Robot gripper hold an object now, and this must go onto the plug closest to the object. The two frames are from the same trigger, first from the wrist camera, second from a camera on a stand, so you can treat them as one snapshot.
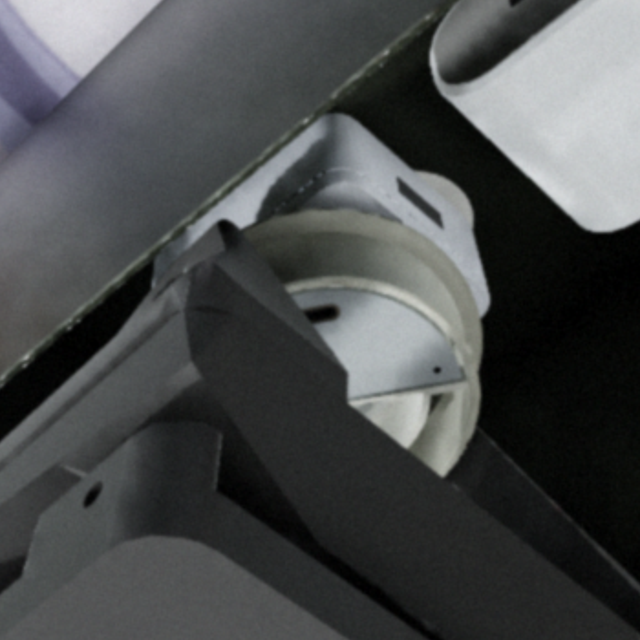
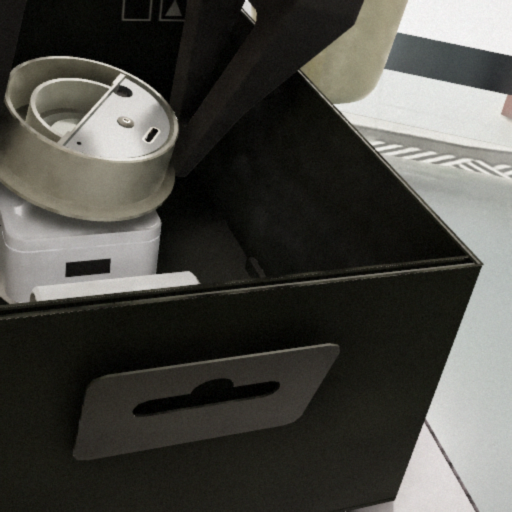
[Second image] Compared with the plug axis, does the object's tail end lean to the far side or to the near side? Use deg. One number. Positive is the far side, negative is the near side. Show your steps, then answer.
Leading end at [79, 158]
10 mm back along its center line: [86, 131]
If it were straight, that would be at [80, 127]
The difference has a component of 2.0 px to the near side
At about 1.62 px/mm, that's 2.0 / 1.62 = 1.2 mm
Its tail end leans asin(1.2 / 10) = 7° that way, so its leading end points to the far side
Final answer: -7
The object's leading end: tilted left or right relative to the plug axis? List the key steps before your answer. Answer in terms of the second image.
Leading end at [79, 158]
10 mm back along its center line: [86, 131]
If it were straight, that would be at [80, 127]
The difference has a component of 6.4 px right
At about 3.55 px/mm, that's 6.4 / 3.55 = 1.8 mm
Its tail end leans asin(1.8 / 10) = 10° that way, so its leading end points left
Final answer: Left
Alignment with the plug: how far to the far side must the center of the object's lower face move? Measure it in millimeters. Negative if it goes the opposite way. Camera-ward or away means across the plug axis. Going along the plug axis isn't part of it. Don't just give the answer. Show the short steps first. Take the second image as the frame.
The second image: leading end at [79, 158], plug at [70, 184]
The first image: leading end at [322, 349], plug at [317, 322]
Let g be the gap along the axis, d the offset away from the second image's camera, and s the offset to the right in the second image
s ≈ 2.3 mm
In the second image it looks 7.7 mm out along the axis: 0.86 g + 0.52 d = 7.7
In the first image it looks 0.4 mm across the axis (right is positive): -0.89 d - 0.46 s = 0.4
Solving: g = 9.9 mm, d = -1.6 mm
Final answer: 1.6
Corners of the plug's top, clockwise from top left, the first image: [133, 339], [343, 169], [505, 305], [297, 444]
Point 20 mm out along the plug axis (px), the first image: [324, 400]
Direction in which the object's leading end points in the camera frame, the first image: [-0.03, -0.48, 0.88]
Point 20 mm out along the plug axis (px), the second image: [72, 124]
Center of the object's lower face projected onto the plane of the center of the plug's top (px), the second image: [77, 187]
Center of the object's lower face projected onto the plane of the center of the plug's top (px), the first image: [319, 311]
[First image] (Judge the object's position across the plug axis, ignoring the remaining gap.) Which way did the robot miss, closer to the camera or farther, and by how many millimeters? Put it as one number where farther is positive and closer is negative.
-2.8 mm
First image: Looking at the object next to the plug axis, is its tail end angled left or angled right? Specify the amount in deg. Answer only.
1 degree right
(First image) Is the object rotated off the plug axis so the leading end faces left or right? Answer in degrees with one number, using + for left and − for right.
1
